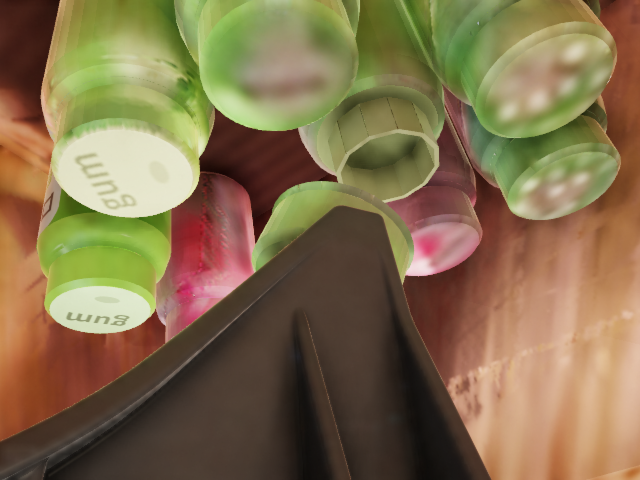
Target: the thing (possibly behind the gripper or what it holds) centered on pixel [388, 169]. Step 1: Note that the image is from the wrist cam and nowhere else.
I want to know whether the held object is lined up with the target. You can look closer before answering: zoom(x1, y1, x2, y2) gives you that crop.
zoom(150, 40, 530, 420)
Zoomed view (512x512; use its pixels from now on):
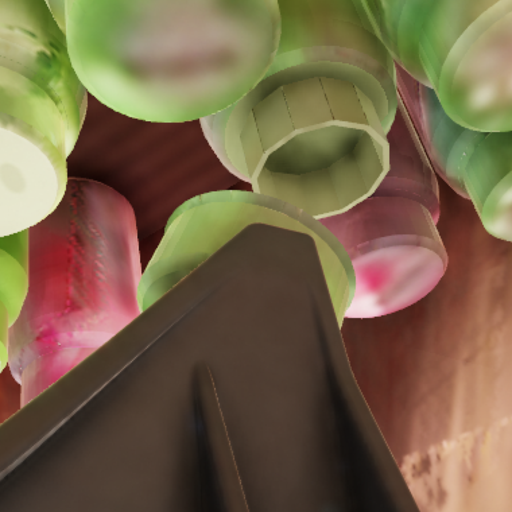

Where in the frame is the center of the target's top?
[320, 174]

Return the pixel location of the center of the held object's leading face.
[256, 267]

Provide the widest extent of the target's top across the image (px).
144 px

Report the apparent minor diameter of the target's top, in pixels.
93 px

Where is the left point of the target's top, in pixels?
[252, 194]

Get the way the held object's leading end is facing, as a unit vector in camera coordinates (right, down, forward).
[0.32, -0.71, 0.63]

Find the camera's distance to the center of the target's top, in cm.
16.7 cm

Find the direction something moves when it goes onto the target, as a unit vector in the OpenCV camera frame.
[-0.16, -0.80, 0.58]

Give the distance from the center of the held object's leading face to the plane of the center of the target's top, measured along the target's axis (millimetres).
26.1 mm

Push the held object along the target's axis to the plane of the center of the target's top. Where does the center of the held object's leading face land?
[234, 171]

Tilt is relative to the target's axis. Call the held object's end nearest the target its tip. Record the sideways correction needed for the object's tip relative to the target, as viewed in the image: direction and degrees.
Left, 25°

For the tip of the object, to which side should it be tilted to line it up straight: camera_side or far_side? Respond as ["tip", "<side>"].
["tip", "camera_side"]

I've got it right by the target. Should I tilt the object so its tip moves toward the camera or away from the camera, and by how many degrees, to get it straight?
Tip toward the camera, 13°

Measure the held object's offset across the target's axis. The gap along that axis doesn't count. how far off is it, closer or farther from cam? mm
closer, 8.8 mm

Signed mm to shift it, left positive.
-18.0 mm
